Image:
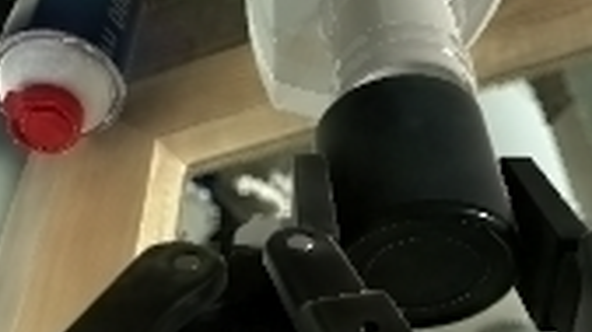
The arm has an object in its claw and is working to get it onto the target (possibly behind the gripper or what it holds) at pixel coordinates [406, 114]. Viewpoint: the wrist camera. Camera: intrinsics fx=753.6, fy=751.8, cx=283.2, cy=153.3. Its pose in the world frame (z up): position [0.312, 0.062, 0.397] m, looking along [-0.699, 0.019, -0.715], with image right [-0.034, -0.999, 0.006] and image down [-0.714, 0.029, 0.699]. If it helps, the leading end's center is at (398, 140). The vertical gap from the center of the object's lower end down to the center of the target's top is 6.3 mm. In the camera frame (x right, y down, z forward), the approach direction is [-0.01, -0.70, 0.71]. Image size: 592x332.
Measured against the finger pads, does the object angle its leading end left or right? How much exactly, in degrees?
0°

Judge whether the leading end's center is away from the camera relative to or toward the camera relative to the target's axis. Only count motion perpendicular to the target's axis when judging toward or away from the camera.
Away

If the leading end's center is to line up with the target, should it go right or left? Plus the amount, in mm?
2.9 mm right

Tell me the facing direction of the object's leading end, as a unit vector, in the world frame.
[-0.01, 0.01, -1.00]

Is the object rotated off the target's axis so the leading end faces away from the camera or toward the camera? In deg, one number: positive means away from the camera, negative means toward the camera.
0

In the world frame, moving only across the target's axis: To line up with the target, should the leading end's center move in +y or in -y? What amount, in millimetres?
2.4 mm -y

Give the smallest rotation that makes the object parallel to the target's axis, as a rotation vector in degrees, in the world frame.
[0, 0, 0]

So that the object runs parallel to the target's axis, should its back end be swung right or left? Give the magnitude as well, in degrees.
0°
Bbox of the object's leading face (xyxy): [312, 72, 485, 197]
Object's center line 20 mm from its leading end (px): (409, 201)
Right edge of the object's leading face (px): (485, 124)
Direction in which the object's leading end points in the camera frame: [-0.01, -0.69, 0.72]
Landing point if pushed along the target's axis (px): (395, 122)
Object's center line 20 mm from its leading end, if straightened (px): (408, 201)
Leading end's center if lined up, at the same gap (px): (409, 131)
